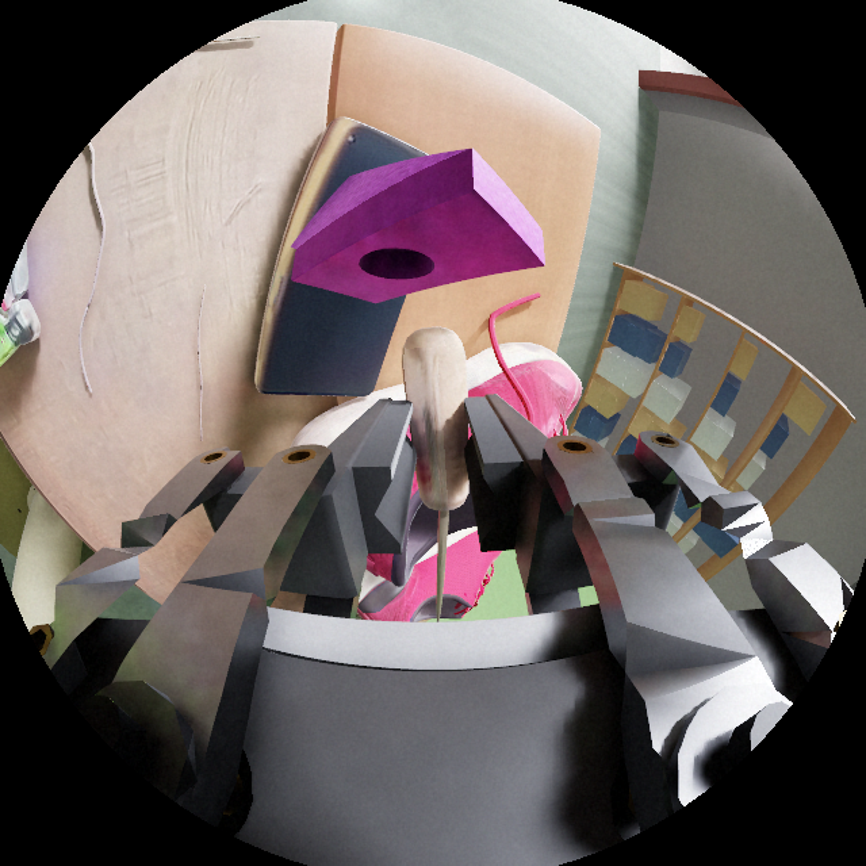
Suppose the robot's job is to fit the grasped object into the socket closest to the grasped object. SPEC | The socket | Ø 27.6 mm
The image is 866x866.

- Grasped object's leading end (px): (431, 327)
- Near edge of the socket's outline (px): (395, 248)
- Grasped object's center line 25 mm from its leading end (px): (436, 397)
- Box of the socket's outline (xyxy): [359, 248, 434, 279]
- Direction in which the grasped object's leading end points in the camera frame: [-0.08, -0.93, -0.35]
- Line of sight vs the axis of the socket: 65°
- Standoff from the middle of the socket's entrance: 25 mm
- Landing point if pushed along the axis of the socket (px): (433, 263)
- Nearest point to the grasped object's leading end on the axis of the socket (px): (392, 328)
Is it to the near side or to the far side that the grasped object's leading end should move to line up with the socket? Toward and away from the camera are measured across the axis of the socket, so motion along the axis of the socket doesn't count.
Far side
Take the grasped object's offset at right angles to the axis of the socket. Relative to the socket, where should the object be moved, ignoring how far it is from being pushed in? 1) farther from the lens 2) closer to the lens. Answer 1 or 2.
1
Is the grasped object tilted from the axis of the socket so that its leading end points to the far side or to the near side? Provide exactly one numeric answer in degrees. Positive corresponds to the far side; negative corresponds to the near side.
-15
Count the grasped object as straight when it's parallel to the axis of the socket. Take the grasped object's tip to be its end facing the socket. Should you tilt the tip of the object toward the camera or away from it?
away
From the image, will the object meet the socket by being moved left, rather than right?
Yes
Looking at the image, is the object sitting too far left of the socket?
No
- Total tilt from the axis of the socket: 17°
